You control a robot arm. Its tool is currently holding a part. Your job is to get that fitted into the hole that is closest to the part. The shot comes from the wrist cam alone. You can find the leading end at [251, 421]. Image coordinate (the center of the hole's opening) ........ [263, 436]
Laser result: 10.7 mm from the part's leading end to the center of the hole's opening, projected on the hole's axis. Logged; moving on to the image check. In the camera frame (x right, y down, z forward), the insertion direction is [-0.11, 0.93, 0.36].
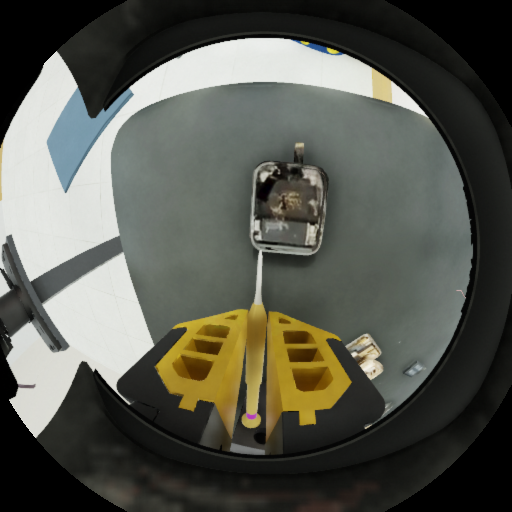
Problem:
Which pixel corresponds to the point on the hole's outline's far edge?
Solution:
[266, 428]

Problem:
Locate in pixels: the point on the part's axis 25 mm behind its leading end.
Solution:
[252, 403]

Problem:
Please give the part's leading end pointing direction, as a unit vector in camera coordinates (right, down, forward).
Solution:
[-0.04, 0.98, 0.19]

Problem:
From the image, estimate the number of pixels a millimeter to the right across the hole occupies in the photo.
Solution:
1.3

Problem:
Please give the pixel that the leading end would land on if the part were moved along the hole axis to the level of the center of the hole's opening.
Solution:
[249, 425]

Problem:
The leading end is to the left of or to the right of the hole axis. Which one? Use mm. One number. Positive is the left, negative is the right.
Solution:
13.1

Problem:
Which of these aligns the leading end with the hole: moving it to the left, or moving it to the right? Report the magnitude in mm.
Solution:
13.1 mm right

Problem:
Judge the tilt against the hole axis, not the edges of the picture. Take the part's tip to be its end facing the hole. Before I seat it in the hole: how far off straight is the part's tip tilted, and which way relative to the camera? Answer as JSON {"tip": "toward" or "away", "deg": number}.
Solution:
{"tip": "toward", "deg": 9}

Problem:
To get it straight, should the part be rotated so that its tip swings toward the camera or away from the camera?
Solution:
Away from the camera

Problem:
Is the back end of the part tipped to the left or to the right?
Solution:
left

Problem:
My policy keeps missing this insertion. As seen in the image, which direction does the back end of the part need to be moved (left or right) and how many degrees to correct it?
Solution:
Right, 7 degrees

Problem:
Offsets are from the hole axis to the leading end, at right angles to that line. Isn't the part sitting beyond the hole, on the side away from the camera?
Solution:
Yes

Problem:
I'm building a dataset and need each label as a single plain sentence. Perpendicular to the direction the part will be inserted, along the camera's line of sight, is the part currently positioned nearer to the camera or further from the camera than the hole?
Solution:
It is positioned further from the camera.

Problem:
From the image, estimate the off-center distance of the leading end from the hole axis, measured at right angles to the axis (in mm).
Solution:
14.1
